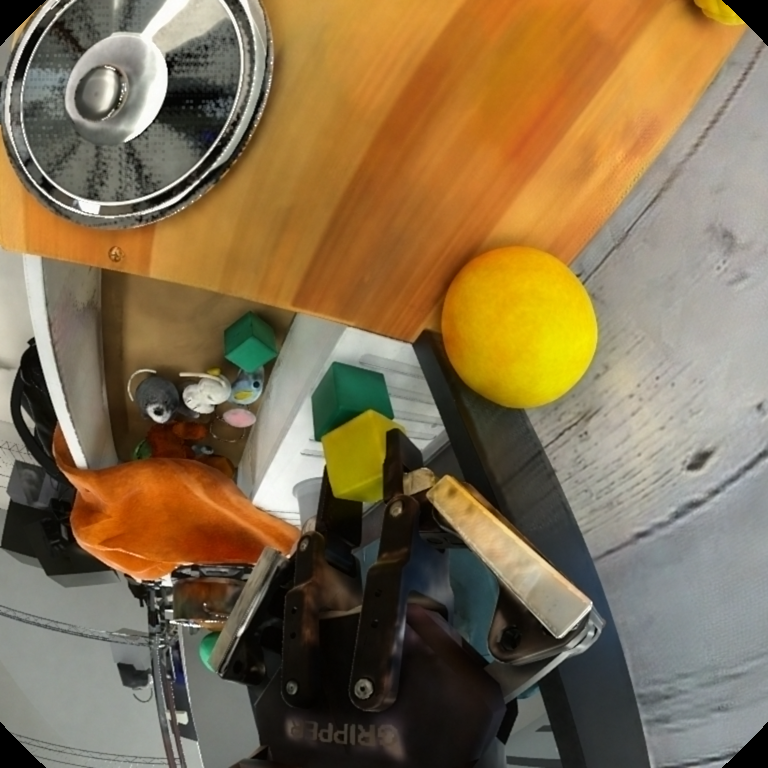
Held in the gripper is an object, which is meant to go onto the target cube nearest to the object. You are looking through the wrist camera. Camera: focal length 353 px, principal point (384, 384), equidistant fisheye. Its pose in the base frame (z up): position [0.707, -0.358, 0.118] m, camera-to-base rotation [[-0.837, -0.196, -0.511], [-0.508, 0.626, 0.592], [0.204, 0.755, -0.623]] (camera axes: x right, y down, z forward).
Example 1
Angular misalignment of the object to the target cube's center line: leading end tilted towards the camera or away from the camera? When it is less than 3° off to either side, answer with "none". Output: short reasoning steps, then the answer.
Leading end at (363, 431)
20 mm back along its center line: (373, 470)
If it were straight, that would be at (371, 469)
The difference has a component of 1.8 px away from the camera
At about 0.98 px/mm, that's 1.8 / 0.98 = 1.8 mm
Its rear end leans asin(1.8 / 20) = 5° that way, so its leading end points towards the camera
Final answer: Towards
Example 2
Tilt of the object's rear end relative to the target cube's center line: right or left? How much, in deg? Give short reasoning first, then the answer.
Leading end at (363, 431)
20 mm back along its center line: (373, 470)
If it were straight, that would be at (371, 469)
The difference has a component of 2.2 px right
At about 2.3 px/mm, that's 2.2 / 2.3 = 1.0 mm
Its rear end leans asin(1.0 / 20) = 3° that way, so its leading end points left
Final answer: Right, 3°
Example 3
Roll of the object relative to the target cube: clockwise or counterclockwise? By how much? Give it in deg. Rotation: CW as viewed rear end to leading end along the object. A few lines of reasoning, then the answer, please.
Across its leading end, its midline runs from (339, 444) to (389, 417)
Matched to the target cube, that would run from (349, 445) to (379, 414)
So it's rolled about 24° clockwise
Final answer: Clockwise, 24°
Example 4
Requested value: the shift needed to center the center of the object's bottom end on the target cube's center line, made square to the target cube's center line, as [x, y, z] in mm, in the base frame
[1.8, 4.7, 0.0]
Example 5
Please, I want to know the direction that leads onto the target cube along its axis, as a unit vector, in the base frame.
[0.00, 0.00, -1.00]
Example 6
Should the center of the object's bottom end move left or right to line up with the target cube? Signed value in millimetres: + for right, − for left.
-4.1
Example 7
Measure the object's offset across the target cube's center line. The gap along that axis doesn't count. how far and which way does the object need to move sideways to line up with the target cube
4.1 mm left
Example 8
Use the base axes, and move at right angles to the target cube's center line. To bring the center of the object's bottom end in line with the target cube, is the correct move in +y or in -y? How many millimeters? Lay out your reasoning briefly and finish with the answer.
Move right ≈ -4.1 mm, along [-0.83, -0.56, 0.00]
Move away from the camera ≈ 2.9 mm, along [-0.56, 0.83, 0.00]
y: -4.1 × -0.56 + 2.9 × 0.83 = 4.7 mm
Final answer: +y, 4.7 mm
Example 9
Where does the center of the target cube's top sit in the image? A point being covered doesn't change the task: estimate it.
(354, 431)
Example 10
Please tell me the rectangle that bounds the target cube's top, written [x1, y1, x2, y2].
[314, 407, 396, 449]
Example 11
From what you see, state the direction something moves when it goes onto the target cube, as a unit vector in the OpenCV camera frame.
[-0.20, -0.75, 0.62]
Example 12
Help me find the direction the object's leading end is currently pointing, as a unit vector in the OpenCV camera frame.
[-0.25, -0.80, 0.54]
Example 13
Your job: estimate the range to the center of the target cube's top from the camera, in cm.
16.7 cm
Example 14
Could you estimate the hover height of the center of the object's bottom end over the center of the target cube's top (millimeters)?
2.9 mm
